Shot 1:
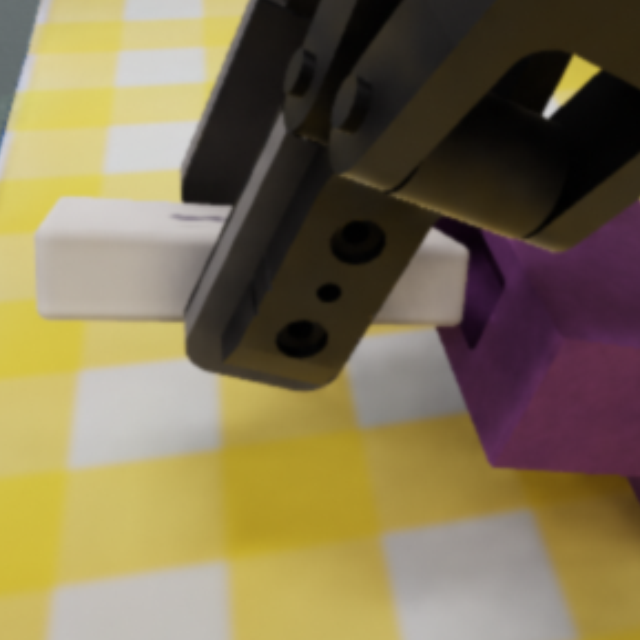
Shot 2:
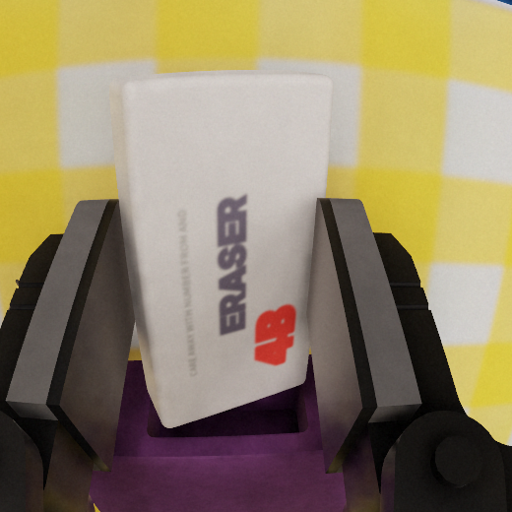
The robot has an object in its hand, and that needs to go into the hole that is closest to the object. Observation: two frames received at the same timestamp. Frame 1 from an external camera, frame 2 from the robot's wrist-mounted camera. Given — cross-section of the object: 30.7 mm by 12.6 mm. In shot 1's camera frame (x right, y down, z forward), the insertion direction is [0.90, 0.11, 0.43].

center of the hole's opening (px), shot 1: (460, 259)
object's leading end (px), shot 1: (438, 266)
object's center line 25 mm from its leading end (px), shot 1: (286, 261)
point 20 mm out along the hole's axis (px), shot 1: (346, 239)
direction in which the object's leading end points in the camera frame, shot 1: [0.95, 0.00, 0.32]
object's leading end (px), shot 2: (227, 388)
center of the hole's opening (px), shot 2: (226, 406)
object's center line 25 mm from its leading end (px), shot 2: (225, 281)
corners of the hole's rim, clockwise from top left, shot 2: (152, 381), (300, 376), (309, 431), (146, 437)
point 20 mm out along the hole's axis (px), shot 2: (222, 340)
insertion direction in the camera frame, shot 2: [0.00, 0.74, 0.68]
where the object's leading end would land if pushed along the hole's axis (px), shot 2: (227, 397)
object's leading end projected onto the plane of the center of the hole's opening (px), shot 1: (455, 269)
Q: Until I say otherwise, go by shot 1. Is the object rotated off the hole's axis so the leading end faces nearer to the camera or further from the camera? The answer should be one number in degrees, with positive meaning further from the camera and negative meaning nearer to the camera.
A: -6
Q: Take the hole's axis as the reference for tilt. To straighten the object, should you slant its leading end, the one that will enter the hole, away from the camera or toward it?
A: away
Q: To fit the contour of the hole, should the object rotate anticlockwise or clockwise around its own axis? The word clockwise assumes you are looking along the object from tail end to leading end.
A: clockwise
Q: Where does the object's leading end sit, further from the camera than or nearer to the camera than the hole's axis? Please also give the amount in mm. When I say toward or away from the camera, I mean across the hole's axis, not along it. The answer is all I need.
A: 1 mm further
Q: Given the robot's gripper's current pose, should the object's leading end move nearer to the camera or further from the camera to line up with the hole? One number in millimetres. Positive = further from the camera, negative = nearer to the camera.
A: -1
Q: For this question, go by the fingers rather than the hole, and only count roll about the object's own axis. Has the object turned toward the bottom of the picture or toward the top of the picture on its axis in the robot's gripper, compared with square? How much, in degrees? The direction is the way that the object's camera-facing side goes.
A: 25 degrees up
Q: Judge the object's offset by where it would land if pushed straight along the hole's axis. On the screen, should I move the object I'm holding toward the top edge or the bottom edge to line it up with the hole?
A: top
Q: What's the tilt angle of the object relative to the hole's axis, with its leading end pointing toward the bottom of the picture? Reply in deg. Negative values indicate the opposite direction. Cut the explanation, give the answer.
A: -7
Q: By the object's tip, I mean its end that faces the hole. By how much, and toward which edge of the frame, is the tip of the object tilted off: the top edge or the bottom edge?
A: 7° toward the top edge
